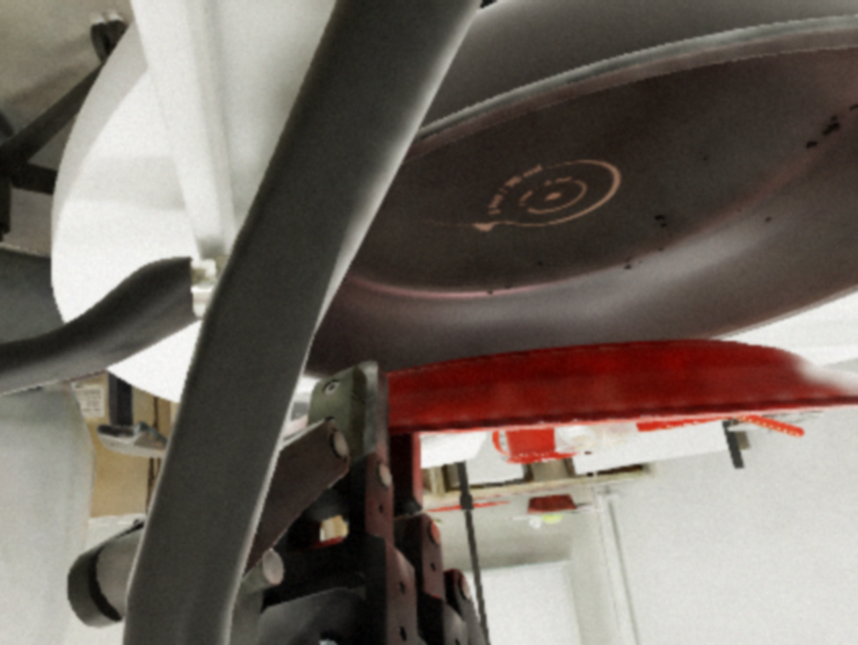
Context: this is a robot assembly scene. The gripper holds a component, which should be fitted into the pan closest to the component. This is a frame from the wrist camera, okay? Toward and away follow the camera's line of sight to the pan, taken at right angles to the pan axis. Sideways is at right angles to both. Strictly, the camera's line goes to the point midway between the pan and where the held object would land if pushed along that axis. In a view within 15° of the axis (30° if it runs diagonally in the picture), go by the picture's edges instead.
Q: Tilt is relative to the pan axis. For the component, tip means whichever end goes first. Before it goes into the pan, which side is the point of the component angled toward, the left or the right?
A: It's angled toward the right.

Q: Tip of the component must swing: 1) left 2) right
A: 1

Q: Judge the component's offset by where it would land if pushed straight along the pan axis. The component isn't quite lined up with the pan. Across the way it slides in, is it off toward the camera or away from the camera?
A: toward

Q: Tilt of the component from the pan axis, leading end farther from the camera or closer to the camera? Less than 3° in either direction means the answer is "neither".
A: Closer

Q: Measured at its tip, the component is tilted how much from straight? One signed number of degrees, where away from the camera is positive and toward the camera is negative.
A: -7°

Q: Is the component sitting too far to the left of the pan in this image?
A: Yes

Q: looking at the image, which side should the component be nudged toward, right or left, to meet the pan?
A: right

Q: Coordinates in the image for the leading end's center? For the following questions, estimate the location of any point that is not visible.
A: (542, 370)

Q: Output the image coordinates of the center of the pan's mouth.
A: (570, 302)

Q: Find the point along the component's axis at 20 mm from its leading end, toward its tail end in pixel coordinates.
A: (546, 416)

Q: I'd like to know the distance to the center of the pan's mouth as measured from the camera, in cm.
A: 30.6 cm

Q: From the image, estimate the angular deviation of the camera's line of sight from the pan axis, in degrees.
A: 72°

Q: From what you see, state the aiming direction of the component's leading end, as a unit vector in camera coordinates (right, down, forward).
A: [-0.06, -1.00, 0.08]

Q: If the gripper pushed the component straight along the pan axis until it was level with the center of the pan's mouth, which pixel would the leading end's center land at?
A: (530, 300)
